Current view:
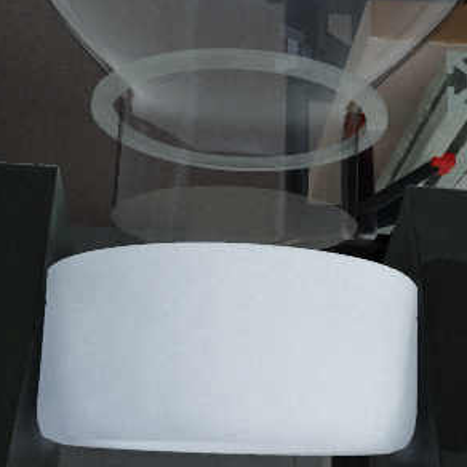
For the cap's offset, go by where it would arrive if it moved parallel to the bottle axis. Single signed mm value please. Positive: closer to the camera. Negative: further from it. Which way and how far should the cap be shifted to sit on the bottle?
-12.3
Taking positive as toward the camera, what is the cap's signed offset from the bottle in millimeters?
+12.3 mm
